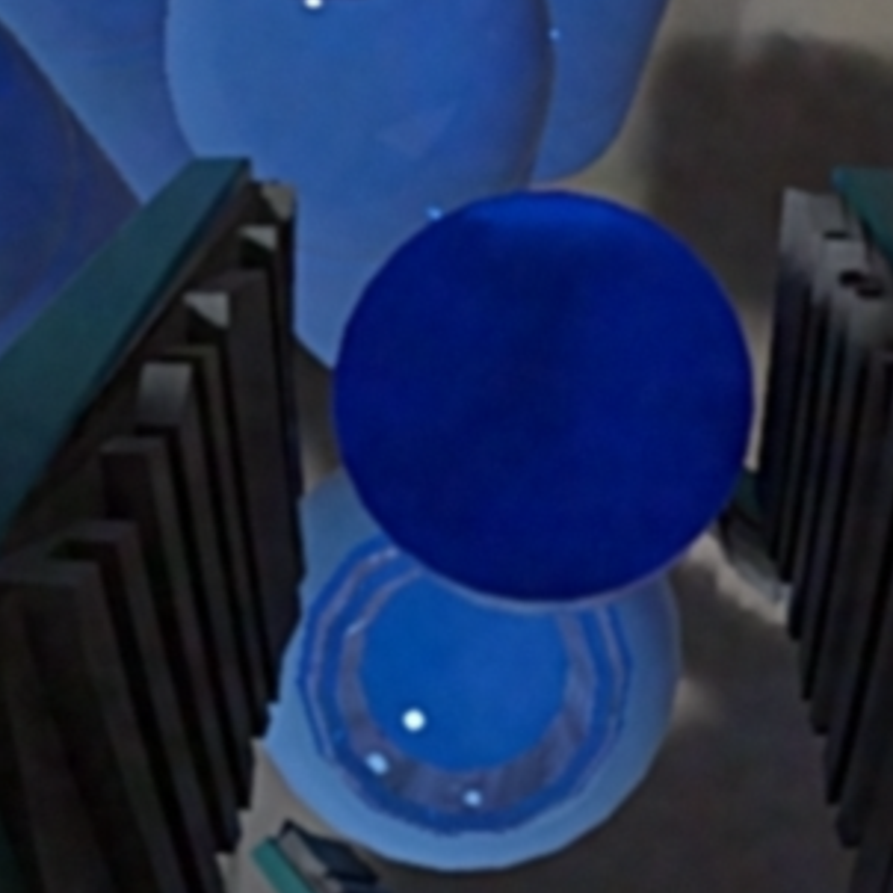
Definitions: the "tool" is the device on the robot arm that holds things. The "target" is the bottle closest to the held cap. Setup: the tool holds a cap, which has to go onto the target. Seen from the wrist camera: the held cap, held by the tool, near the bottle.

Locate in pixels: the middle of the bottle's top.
(466, 686)

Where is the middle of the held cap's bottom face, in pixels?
(542, 422)

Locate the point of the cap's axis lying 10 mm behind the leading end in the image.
(543, 395)

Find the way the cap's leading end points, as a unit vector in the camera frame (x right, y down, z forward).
[-0.03, 0.23, 0.97]

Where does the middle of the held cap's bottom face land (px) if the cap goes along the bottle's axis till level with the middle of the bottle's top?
(535, 435)

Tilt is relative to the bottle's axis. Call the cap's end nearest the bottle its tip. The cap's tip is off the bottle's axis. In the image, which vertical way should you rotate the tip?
Up

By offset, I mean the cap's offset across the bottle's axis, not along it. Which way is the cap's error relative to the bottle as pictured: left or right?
Right

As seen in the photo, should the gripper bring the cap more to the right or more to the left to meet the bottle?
It should bring it more to the left.

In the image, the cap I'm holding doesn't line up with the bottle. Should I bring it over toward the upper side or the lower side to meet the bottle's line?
lower

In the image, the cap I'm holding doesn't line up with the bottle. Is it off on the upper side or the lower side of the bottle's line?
upper
